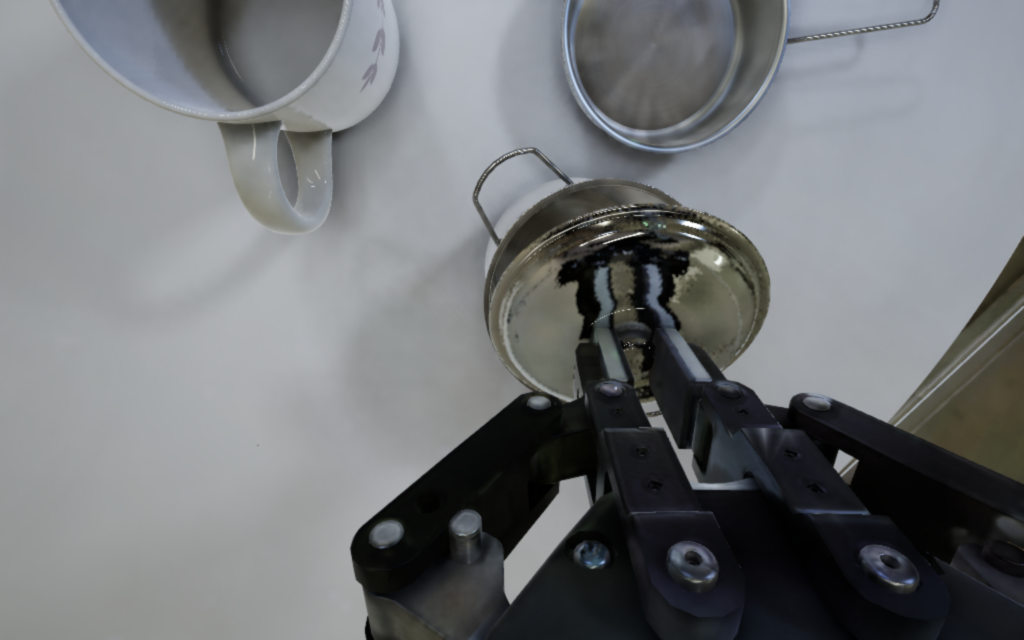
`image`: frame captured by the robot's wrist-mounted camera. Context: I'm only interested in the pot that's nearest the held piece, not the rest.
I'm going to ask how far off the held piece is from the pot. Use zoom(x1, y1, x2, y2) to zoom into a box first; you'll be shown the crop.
zoom(410, 70, 930, 590)
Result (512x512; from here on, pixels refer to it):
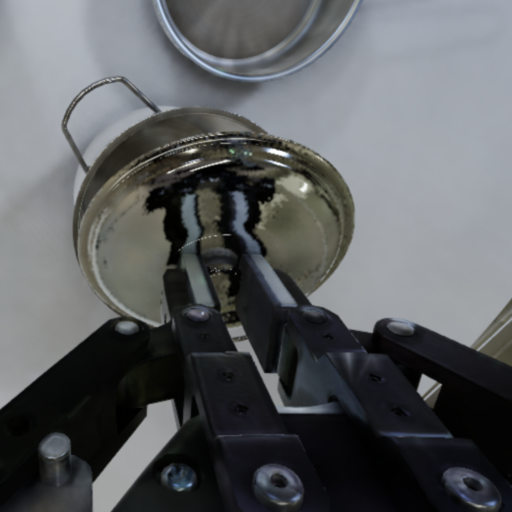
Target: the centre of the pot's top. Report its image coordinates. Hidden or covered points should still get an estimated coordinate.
(189, 228)
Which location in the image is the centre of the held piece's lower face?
(211, 249)
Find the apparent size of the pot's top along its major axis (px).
238 px
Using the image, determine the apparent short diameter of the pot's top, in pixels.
217 px
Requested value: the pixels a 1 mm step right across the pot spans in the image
2.4
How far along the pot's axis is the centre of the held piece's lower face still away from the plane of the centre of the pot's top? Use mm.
26.7 mm
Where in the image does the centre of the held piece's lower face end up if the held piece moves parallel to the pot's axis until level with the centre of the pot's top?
(192, 228)
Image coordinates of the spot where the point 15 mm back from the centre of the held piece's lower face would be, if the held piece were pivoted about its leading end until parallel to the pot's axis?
(225, 264)
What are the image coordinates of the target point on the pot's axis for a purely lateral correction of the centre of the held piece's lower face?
(208, 249)
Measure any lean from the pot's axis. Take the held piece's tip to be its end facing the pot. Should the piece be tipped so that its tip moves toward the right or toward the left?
Its tip should move toward the left.
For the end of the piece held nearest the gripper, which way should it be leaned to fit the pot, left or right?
right
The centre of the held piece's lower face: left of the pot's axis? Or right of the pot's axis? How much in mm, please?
right, 1.0 mm
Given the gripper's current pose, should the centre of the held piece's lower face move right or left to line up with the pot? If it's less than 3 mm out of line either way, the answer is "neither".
neither
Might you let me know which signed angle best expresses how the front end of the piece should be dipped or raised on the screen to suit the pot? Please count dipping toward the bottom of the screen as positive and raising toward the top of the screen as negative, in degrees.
+25.5°
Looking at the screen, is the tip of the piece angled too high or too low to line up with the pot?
Too high
